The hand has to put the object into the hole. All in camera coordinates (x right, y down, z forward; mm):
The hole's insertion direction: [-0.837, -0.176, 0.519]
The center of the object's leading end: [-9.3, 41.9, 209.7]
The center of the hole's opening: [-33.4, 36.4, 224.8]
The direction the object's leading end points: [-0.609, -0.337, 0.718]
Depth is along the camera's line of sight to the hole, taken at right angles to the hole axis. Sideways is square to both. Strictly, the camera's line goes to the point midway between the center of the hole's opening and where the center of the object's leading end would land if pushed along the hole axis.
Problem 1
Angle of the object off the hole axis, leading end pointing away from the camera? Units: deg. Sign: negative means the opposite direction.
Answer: 13

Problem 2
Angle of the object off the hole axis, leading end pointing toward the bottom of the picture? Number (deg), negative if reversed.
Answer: -15

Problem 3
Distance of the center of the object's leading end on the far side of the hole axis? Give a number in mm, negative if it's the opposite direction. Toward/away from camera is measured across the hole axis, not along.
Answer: 0.0

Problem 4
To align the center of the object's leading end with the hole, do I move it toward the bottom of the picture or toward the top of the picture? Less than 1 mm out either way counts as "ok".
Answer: ok
